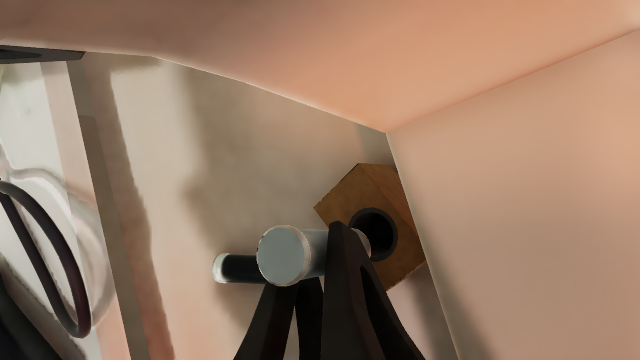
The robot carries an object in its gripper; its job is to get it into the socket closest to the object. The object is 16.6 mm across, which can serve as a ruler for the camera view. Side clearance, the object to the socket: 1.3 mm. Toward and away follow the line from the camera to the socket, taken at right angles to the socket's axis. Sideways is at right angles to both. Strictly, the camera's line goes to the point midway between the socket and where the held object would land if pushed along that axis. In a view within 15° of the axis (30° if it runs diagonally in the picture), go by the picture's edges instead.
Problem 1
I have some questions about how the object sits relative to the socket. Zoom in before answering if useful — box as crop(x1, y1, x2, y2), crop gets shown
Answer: crop(230, 150, 410, 330)
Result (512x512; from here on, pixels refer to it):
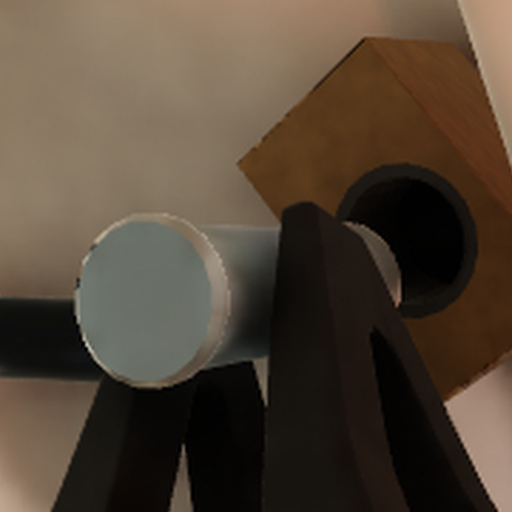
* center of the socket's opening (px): [403, 240]
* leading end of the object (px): [344, 284]
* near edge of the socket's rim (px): [460, 220]
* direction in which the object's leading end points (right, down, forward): [0.45, 0.12, 0.88]
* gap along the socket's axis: 22.5 mm
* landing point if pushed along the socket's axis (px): [407, 261]
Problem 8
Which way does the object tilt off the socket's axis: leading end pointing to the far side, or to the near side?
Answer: far side
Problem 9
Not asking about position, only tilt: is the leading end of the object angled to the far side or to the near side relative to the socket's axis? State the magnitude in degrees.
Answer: far side, 5°
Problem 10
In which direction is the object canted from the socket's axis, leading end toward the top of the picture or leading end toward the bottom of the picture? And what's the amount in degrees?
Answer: down, 6°
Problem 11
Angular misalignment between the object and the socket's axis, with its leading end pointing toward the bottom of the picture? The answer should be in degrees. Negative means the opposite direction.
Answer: 6
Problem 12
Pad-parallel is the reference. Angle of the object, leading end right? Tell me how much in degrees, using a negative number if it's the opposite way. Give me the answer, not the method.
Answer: 0
